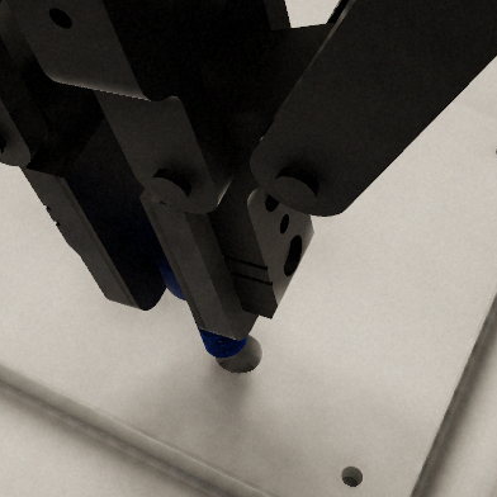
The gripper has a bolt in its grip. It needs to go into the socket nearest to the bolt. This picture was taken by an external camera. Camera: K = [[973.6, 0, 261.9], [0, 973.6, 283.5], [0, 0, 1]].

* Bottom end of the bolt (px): (226, 340)
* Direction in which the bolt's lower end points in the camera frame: [0.17, 0.61, 0.78]
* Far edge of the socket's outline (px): (240, 332)
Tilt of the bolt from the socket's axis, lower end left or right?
Right
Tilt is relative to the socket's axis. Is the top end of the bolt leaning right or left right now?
Left
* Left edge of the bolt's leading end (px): (204, 341)
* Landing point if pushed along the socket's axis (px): (224, 354)
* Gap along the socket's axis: 0.5 cm
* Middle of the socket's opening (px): (238, 352)
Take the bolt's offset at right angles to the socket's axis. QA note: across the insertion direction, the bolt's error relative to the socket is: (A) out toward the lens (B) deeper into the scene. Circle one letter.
A
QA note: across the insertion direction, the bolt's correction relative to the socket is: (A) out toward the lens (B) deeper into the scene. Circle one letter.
B
